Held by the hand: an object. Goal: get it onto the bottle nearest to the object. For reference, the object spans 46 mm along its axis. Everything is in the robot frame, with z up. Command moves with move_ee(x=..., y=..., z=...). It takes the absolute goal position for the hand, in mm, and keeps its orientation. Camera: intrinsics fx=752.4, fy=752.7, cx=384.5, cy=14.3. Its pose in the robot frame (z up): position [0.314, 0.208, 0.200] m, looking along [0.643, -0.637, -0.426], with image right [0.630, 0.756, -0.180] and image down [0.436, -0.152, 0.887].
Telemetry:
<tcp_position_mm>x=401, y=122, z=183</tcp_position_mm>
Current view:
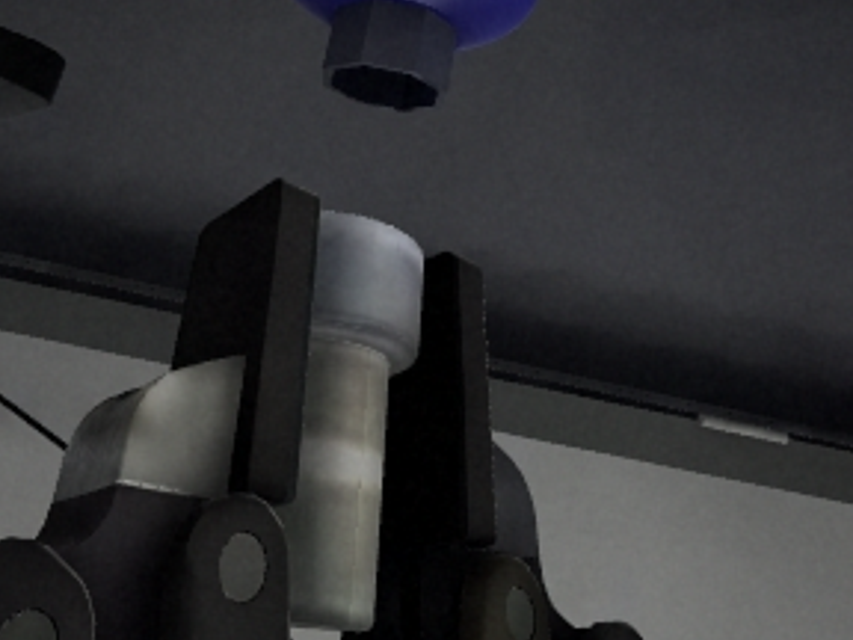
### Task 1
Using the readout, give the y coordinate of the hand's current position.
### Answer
122
